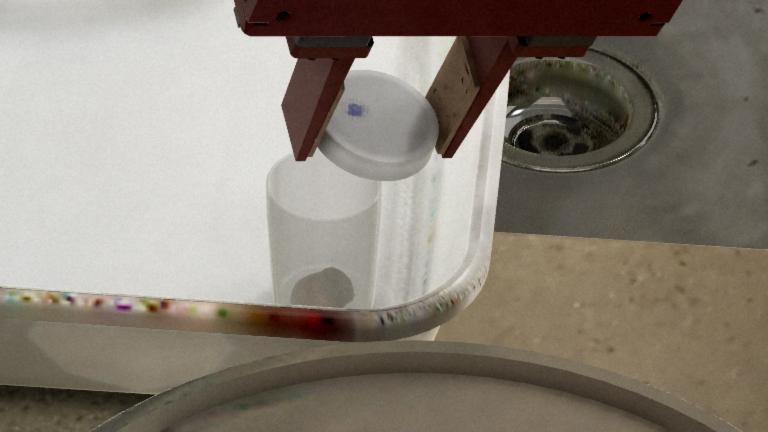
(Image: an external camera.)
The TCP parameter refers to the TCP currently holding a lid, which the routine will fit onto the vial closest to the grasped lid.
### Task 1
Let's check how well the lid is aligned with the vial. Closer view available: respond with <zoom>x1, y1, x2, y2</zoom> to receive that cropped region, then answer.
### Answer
<zoom>220, 0, 610, 390</zoom>
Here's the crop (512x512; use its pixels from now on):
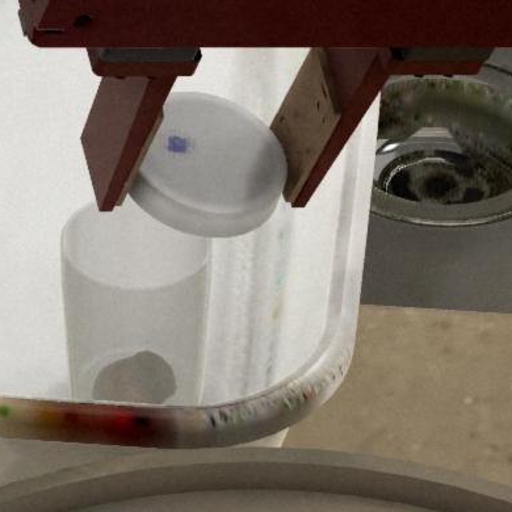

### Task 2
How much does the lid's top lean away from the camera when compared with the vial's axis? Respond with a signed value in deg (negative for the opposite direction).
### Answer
-7

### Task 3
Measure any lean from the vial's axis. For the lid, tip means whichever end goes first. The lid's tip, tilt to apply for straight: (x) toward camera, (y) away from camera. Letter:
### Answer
x

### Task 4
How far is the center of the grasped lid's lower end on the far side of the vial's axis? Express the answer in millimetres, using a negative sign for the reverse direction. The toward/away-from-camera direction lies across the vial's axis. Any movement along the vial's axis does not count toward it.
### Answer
5

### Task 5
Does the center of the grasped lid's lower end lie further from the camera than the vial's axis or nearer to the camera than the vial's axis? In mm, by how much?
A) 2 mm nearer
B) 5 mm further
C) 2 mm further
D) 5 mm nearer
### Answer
B

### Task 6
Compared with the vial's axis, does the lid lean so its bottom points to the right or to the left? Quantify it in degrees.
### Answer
15° left

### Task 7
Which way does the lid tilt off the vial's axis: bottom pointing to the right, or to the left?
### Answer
Left

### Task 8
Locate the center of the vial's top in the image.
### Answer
(136, 239)

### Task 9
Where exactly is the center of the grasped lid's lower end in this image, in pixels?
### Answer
(197, 175)

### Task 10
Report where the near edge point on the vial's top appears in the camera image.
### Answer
(135, 289)

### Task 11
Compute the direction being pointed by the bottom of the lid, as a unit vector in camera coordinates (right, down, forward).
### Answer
[-0.27, 0.64, 0.71]

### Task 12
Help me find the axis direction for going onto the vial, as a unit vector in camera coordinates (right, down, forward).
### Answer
[-0.02, 0.76, 0.65]

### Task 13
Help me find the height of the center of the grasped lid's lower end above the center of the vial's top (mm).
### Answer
17

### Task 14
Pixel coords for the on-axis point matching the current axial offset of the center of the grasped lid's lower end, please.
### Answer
(136, 187)

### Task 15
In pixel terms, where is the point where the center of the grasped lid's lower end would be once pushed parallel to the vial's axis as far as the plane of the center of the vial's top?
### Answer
(196, 227)

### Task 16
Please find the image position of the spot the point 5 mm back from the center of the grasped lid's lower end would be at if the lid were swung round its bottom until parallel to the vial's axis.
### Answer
(197, 159)
